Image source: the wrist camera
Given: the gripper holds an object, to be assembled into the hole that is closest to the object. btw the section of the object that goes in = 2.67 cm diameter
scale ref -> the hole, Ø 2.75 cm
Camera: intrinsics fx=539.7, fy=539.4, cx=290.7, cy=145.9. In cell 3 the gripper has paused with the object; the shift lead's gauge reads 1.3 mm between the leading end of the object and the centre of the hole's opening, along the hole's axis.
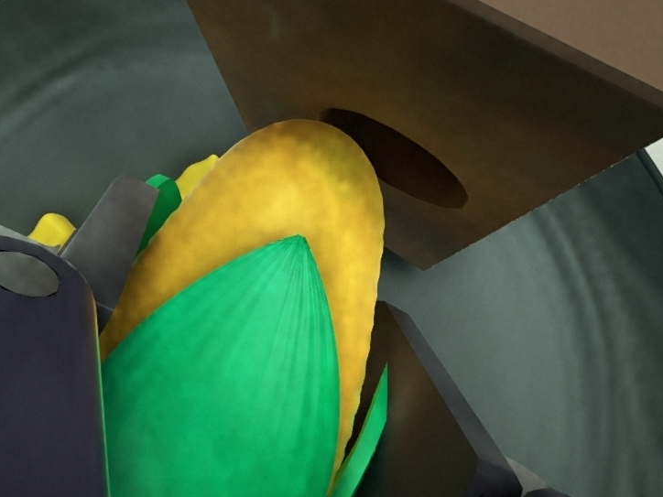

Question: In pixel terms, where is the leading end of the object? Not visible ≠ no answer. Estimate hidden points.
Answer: (328, 127)

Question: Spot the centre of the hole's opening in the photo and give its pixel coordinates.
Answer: (389, 159)

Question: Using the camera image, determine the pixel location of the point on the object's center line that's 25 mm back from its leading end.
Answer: (268, 274)

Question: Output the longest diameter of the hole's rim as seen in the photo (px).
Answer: 173 px

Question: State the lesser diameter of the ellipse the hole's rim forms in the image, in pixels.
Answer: 50 px

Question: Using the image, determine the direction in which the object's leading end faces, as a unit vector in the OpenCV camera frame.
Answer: [0.38, -0.89, 0.25]

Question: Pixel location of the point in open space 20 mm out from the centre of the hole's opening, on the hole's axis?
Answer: (322, 264)

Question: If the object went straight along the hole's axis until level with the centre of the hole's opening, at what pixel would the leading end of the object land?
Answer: (332, 121)

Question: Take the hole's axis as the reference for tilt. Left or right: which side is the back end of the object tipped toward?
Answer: Right

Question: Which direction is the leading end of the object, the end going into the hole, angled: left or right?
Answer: left

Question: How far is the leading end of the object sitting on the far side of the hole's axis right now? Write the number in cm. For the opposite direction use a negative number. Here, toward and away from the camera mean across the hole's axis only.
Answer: -0.09
